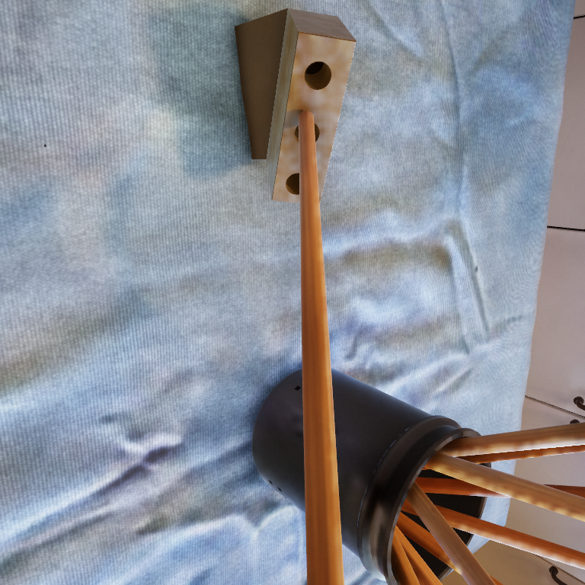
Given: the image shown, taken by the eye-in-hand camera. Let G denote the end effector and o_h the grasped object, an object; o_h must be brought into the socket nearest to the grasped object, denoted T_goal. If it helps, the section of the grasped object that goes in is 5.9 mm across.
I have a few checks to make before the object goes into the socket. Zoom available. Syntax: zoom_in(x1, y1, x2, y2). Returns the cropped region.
zoom_in(240, 70, 360, 190)
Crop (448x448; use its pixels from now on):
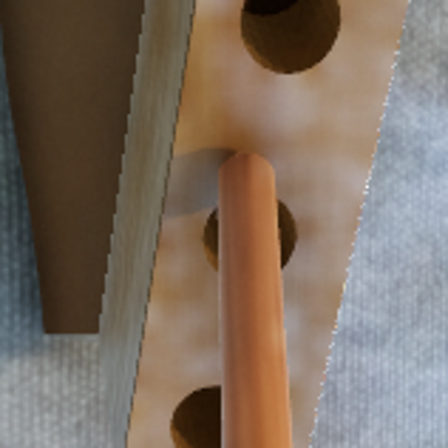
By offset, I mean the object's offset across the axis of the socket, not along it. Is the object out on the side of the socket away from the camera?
No
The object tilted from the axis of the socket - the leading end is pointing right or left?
Right
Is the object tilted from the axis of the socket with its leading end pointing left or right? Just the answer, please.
Right
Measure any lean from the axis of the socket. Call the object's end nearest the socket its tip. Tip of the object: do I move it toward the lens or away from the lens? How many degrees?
Away from the lens, 13°
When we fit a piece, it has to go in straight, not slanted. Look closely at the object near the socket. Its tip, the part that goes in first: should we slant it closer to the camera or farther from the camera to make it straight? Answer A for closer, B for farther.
B
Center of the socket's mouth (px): [249, 238]
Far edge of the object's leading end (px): [253, 193]
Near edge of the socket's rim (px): [236, 193]
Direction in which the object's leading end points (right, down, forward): [-0.01, -0.82, 0.58]
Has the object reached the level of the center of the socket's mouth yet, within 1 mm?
Yes
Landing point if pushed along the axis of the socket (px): [244, 167]
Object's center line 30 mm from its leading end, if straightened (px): [285, 296]
